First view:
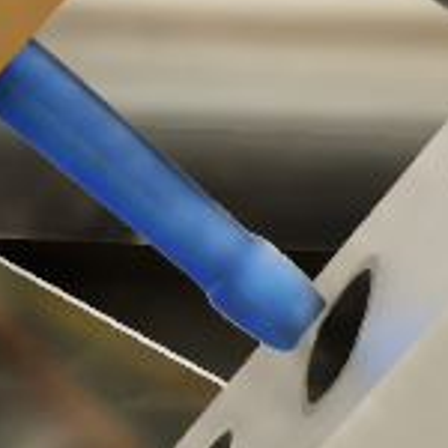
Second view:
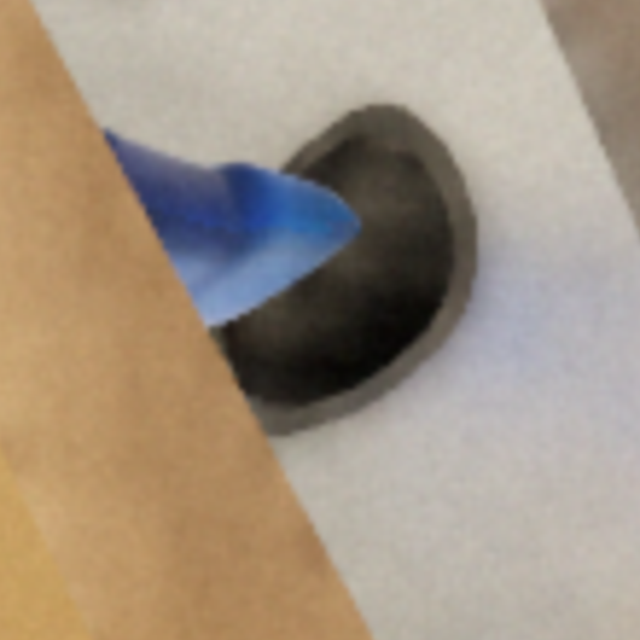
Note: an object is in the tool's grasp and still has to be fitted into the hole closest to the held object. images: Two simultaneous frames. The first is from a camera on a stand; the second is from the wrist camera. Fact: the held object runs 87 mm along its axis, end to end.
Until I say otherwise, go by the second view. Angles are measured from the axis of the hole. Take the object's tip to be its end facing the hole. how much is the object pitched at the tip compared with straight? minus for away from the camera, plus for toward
-12°
